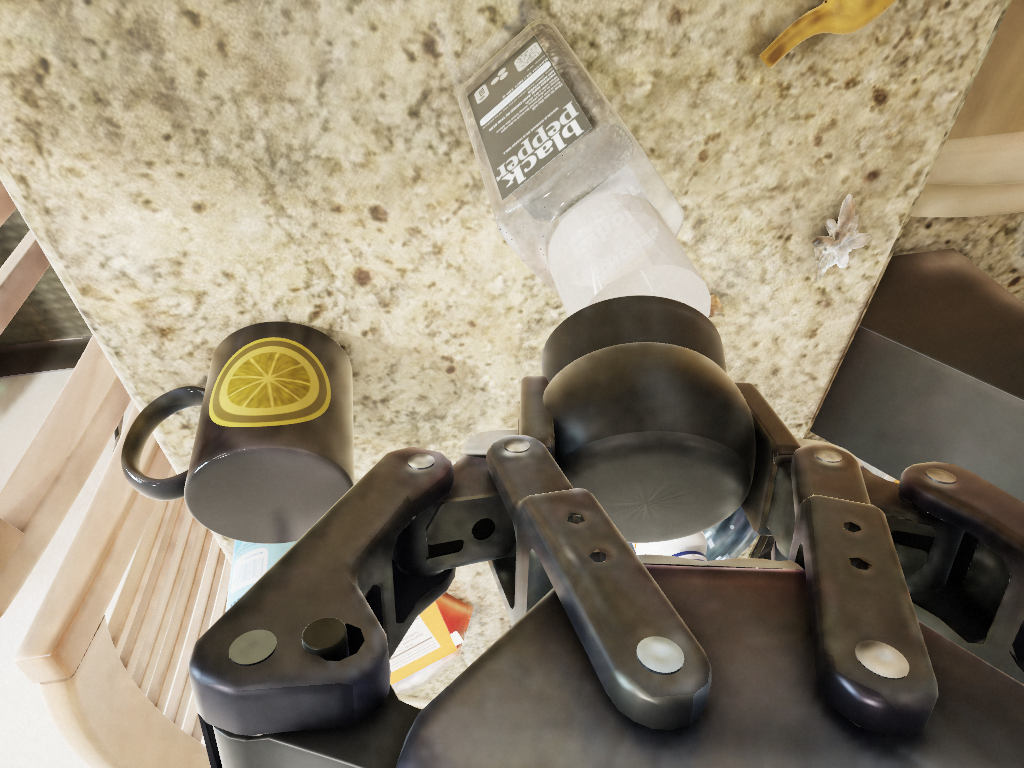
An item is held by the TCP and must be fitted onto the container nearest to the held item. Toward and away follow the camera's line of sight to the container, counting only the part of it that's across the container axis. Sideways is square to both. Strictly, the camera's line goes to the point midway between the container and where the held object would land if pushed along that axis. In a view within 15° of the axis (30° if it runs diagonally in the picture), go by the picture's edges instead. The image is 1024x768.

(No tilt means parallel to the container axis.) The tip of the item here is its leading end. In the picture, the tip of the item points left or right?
right
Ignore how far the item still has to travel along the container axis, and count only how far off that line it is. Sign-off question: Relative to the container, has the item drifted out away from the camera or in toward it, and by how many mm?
In toward the camera, 13.0 mm
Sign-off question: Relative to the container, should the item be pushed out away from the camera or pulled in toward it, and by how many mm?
Out away from the camera, 13.0 mm
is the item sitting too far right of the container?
no
